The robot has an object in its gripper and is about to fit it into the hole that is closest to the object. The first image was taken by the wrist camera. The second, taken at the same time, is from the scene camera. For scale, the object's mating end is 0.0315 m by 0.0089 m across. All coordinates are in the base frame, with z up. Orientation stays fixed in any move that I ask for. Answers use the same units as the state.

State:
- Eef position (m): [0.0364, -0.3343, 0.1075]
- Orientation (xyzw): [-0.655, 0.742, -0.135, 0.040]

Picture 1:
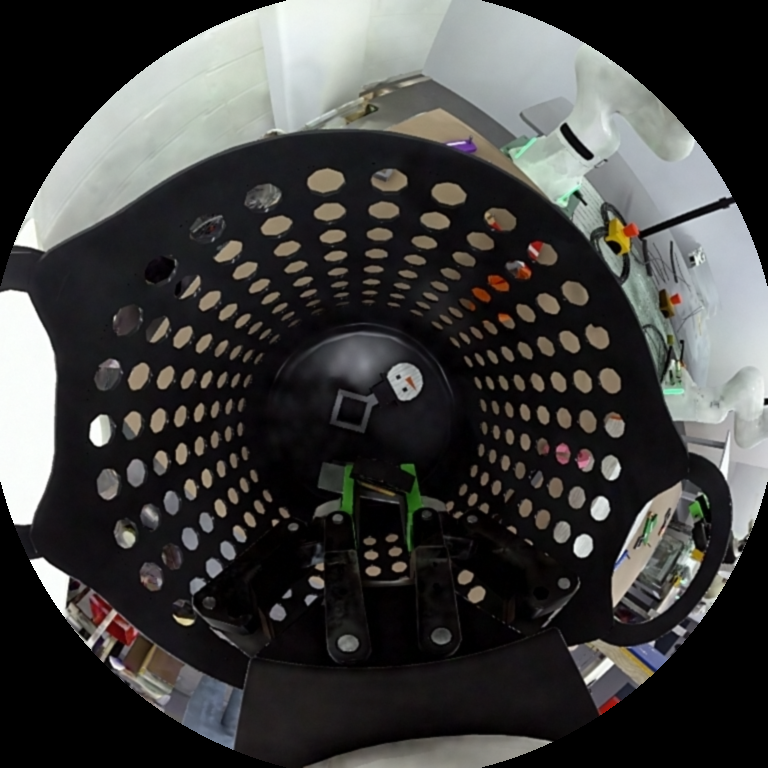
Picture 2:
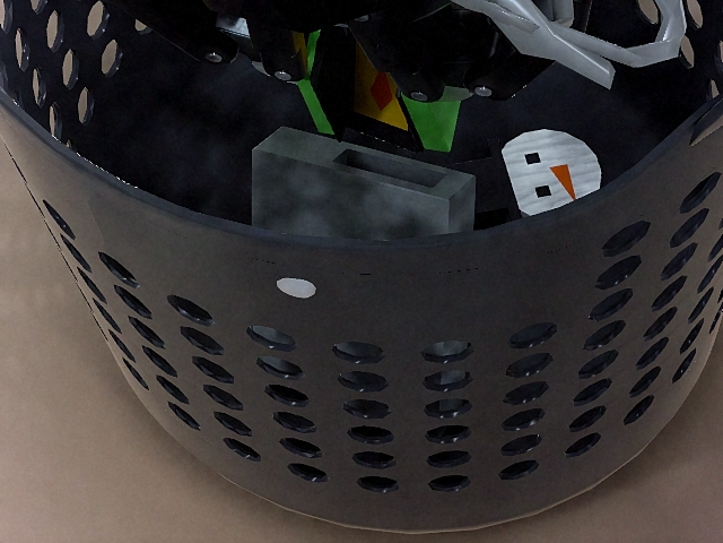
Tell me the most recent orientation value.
[-0.655, 0.742, -0.135, 0.040]
